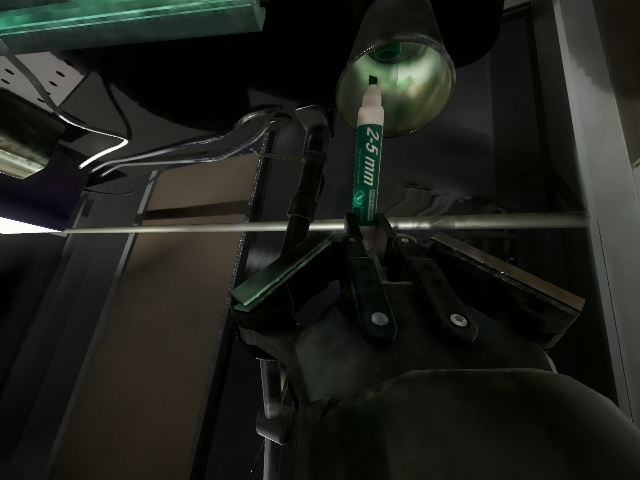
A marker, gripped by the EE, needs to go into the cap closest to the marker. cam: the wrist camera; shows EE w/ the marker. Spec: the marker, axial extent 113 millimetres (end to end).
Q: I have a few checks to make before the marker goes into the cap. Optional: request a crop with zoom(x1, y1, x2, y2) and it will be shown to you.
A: zoom(310, 10, 430, 130)
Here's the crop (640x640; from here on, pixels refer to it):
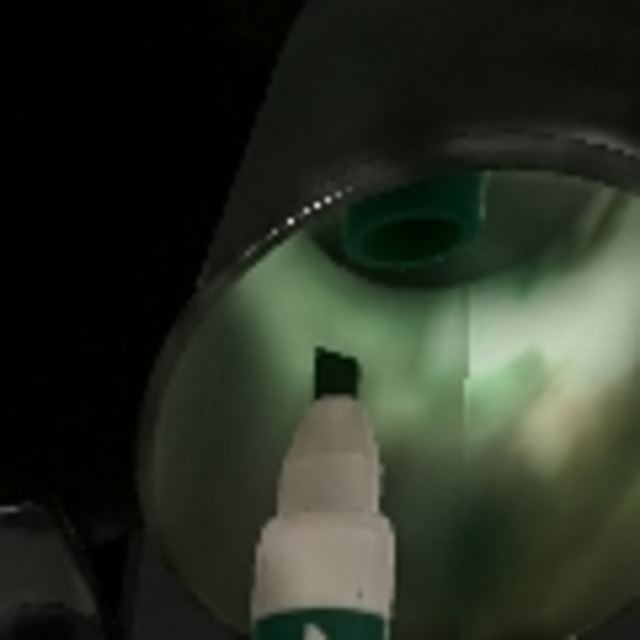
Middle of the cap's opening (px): [411, 240]
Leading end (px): [333, 348]
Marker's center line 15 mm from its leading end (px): [324, 487]
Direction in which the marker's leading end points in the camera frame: [0.03, -0.98, -0.21]
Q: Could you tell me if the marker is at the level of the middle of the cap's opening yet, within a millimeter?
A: No
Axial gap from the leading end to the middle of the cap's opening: 14.4 mm
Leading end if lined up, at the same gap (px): [401, 376]
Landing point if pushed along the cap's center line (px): [341, 202]
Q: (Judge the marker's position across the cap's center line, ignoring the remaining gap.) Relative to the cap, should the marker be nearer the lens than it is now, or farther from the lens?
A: Farther
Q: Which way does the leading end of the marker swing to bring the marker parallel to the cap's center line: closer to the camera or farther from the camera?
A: Closer
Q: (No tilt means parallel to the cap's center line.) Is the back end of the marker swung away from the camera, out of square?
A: No
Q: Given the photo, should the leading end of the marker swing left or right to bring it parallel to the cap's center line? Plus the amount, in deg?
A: 1° left
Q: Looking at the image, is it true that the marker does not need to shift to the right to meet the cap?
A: No
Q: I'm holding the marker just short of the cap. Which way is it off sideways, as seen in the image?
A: Left.
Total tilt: 6°
